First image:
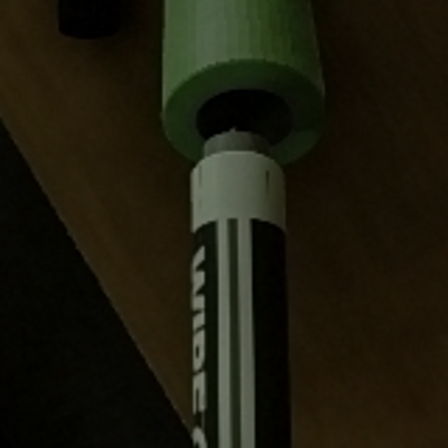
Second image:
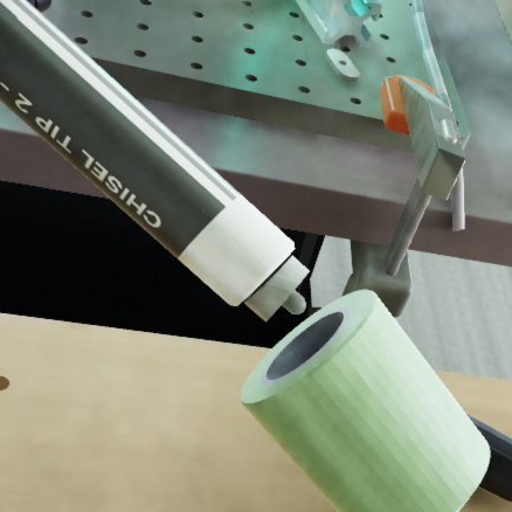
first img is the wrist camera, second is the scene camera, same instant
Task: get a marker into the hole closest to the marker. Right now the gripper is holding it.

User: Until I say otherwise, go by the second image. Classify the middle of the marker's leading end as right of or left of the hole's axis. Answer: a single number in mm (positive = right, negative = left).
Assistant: 4.0
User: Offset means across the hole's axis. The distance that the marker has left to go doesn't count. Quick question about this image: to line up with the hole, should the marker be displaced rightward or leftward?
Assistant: It should be displaced leftward.
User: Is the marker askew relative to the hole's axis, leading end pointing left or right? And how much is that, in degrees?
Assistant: Right, 9°
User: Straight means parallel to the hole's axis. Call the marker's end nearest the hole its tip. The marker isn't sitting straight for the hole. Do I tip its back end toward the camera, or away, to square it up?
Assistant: Toward
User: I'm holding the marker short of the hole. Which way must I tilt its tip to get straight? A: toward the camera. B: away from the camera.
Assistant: B
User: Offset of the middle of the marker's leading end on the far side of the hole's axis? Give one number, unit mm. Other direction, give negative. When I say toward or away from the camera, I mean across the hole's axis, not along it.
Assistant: -0.9
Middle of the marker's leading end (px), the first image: (236, 129)
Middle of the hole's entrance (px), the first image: (245, 121)
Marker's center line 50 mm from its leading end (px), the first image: (241, 371)
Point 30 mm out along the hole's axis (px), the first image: (252, 236)
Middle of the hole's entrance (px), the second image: (304, 345)
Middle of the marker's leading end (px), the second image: (303, 311)
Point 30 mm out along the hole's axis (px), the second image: (206, 224)
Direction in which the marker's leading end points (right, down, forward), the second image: [0.74, 0.65, 0.17]
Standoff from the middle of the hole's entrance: 5.6 mm
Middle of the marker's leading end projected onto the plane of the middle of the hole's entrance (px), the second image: (321, 333)
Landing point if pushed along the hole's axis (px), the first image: (235, 109)
